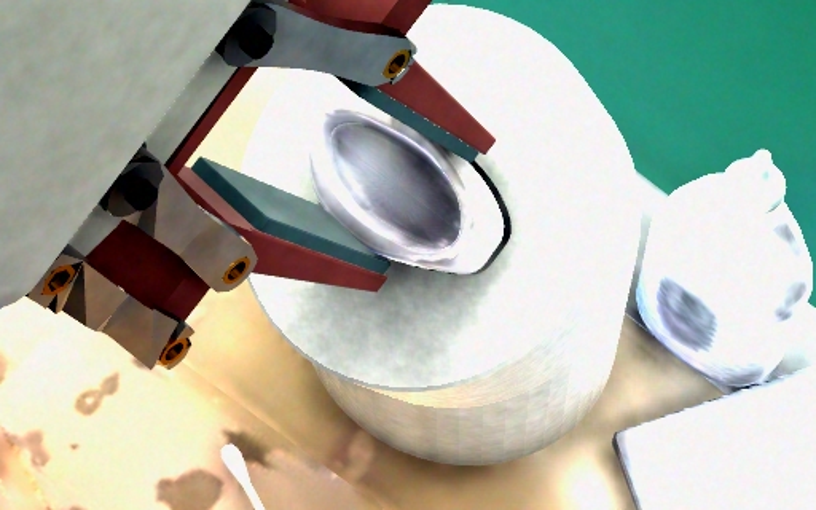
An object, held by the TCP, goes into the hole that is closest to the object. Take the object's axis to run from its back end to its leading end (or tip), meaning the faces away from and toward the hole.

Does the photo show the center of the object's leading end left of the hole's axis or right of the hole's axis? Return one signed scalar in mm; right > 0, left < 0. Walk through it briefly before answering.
Leading end at x=413, y=193, hole at x=416, y=192
Gap along the axis ≈ 5.7 mm
Pushed straight in, it lands at x=421, y=199
Its miss has a component of 5.0 px right
Scale that way ≈ 4.27 px/mm
Offset = 5.0 / 4.27 = 1.2 mm
=> 1.2

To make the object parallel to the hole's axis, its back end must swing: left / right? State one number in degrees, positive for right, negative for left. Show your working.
Leading end at x=413, y=193
10 mm back along its center line: x=395, y=184
If it were straight, that would be at x=398, y=182
The difference has a component of 3.6 px left
At about 4.44 px/mm, that's 3.6 / 4.44 = 0.8 mm
Its back end leans asin(0.8 / 10) = 5° that way, so its leading end points right
=> 5

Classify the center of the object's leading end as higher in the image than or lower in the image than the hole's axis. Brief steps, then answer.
Leading end at x=413, y=193, hole at x=416, y=192
Gap along the axis ≈ 5.7 mm
Pushed straight in, it lands at x=421, y=199
Its miss has a component of 7.3 px down in the image
Scale that way ≈ 4.34 px/mm
Offset = 7.3 / 4.34 = 1.7 mm
=> lower

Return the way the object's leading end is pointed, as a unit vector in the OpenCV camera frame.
[0.39, 0.16, 0.90]

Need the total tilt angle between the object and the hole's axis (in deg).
5
